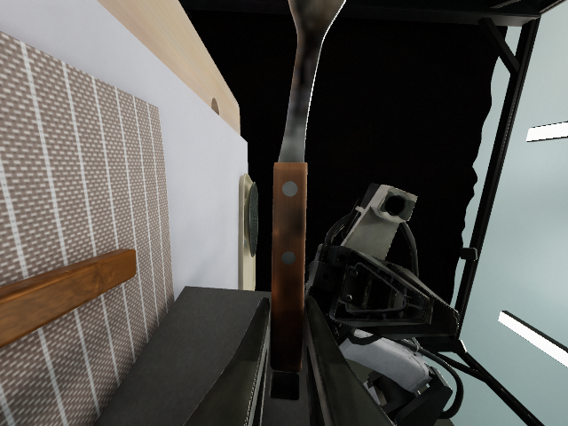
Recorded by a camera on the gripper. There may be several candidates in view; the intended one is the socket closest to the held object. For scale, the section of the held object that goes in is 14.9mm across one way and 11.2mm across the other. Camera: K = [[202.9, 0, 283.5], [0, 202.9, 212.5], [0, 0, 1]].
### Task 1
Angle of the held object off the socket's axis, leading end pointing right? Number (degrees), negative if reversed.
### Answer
1
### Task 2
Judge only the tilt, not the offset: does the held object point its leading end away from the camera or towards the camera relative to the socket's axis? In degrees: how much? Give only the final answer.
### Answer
Towards, 12°
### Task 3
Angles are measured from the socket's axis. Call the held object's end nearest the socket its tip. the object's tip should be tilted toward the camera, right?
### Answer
no
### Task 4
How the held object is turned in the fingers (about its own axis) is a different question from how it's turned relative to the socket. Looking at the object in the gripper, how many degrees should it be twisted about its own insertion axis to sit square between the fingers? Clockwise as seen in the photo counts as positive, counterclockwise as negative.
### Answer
-5°
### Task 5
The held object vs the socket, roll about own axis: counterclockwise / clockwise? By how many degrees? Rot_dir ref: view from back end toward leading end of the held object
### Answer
Clockwise, 3°
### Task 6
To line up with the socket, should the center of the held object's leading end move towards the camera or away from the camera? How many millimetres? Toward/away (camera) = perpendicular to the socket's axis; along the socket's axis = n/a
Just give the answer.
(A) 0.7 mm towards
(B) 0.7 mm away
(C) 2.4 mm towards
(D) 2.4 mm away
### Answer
A
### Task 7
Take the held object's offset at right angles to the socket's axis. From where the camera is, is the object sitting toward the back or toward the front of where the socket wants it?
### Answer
back
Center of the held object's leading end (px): (286, 363)
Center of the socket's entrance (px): (284, 385)
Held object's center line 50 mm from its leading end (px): (289, 271)
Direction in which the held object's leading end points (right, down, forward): [-0.03, 0.97, 0.25]
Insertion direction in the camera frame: [-0.03, 0.90, 0.44]
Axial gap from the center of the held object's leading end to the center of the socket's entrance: 18.9 mm
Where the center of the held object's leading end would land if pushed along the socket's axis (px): (285, 383)
